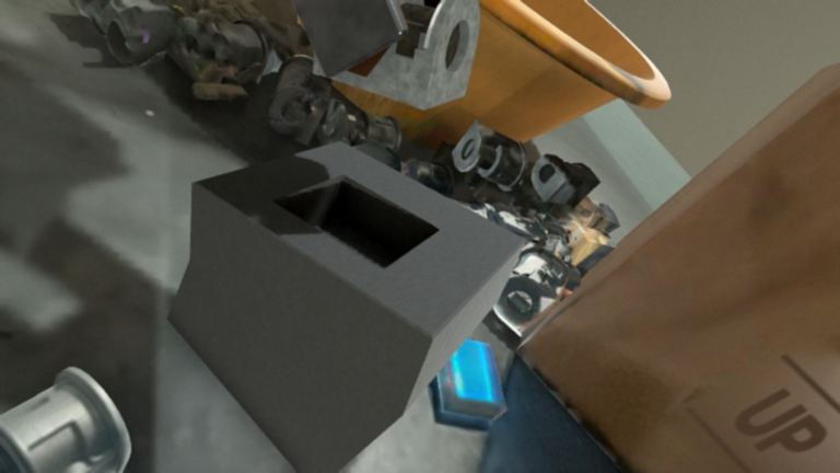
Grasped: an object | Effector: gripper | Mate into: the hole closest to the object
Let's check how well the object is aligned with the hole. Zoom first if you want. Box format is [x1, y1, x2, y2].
[180, 0, 650, 470]
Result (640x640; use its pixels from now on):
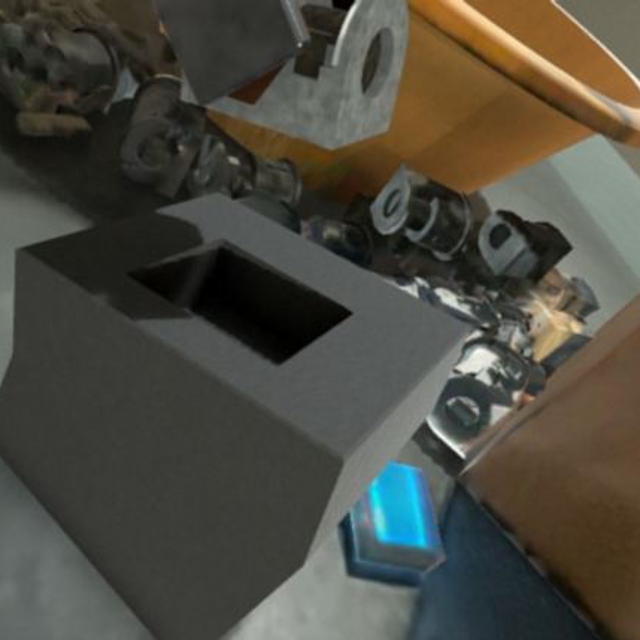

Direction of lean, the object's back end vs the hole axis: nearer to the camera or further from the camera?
further

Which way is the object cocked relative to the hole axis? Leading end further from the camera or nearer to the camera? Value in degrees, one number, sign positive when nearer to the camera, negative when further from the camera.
1.8

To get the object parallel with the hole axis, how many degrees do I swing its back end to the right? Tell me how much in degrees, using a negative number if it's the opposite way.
5.3

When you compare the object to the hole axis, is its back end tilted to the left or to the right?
left

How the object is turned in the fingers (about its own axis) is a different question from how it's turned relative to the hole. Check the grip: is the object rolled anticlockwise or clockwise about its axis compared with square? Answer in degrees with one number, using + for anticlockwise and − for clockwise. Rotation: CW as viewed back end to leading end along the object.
2.2

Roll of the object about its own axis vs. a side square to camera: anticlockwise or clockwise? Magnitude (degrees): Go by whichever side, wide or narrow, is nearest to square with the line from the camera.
clockwise, 29.2°

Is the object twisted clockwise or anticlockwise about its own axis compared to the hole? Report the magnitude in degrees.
anticlockwise, 2.7°

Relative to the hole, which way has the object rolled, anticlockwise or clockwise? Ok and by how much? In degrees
anticlockwise, 2.7°

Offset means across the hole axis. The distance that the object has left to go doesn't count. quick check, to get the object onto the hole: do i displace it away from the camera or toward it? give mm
toward the camera, 18.6 mm

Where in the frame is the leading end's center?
(288, 116)

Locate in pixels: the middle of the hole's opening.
(245, 294)

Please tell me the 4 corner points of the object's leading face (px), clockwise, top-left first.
(180, 100), (254, 89), (388, 130), (331, 150)

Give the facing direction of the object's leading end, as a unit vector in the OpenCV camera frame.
[-0.18, 0.85, 0.50]

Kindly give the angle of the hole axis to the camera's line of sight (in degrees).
59.5°

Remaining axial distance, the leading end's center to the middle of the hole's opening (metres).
0.0356 m

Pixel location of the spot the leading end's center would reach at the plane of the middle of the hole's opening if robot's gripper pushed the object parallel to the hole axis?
(253, 256)
